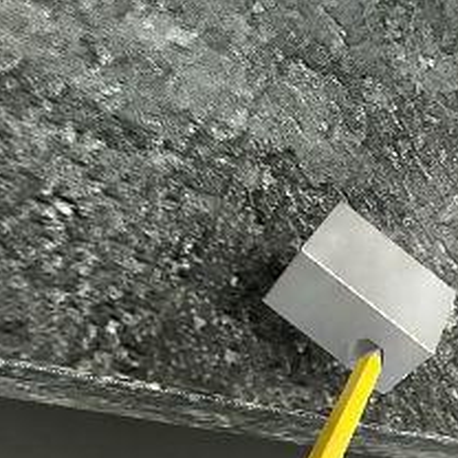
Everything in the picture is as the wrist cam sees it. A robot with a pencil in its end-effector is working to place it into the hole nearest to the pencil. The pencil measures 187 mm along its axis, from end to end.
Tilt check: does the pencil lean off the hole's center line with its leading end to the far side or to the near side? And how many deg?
far side, 10°
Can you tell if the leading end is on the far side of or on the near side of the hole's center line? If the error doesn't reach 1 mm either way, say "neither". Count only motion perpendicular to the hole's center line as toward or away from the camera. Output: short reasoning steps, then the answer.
Leading end at (377, 348), hole at (365, 353)
Gap along the axis ≈ 2.0 mm
Pushed straight in, it lands at (379, 345)
Its miss has a component of 14.2 px to the near side
Scale that way ≈ 2.21 px/mm
Offset = 14.2 / 2.21 = 6.4 mm
Answer: near side
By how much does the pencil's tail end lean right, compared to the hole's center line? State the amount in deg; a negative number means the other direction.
0
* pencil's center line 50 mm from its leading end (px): (332, 443)
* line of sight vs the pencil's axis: 32°
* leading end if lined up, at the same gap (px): (363, 357)
